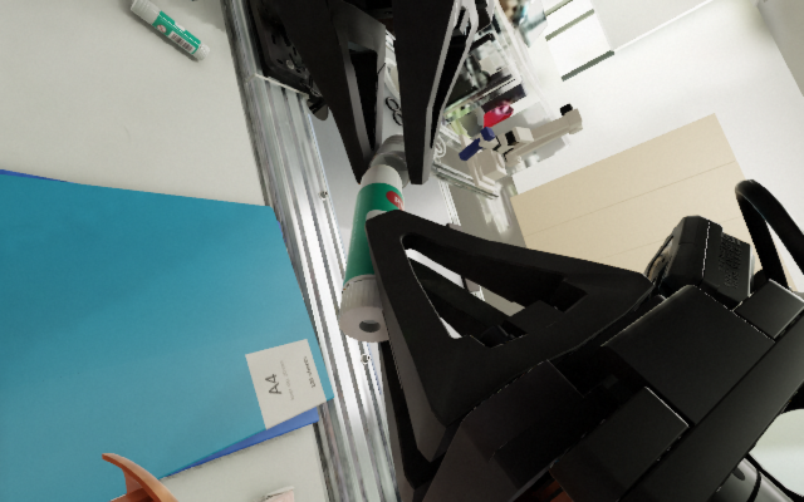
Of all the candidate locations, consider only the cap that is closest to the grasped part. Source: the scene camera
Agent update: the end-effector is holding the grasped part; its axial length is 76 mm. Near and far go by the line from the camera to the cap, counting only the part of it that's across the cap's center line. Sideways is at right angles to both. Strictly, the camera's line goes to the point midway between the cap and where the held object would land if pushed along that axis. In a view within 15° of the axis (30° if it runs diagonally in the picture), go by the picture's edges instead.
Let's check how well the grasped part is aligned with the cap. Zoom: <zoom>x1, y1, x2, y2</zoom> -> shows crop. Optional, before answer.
<zoom>300, 130, 430, 260</zoom>
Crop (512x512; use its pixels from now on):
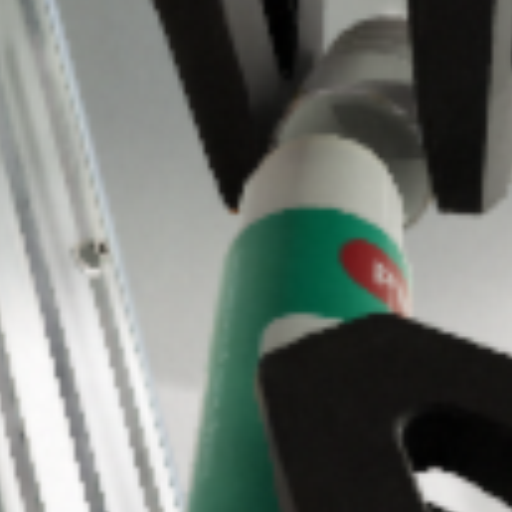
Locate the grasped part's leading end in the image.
(323,193)
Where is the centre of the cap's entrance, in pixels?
(353,165)
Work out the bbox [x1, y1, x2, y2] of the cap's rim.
[279, 92, 428, 234]
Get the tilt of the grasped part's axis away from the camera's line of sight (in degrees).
35°
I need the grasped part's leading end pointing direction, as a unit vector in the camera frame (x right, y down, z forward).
[0.01, -0.70, 0.71]
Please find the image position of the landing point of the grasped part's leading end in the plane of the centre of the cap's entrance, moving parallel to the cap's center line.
(349,151)
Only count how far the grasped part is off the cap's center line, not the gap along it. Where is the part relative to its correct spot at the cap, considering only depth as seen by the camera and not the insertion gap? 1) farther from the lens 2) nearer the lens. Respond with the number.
2
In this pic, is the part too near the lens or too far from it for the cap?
Too near
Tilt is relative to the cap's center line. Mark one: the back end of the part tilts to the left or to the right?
right
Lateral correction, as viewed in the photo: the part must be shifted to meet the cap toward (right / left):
Right
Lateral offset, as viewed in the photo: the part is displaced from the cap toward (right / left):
Left
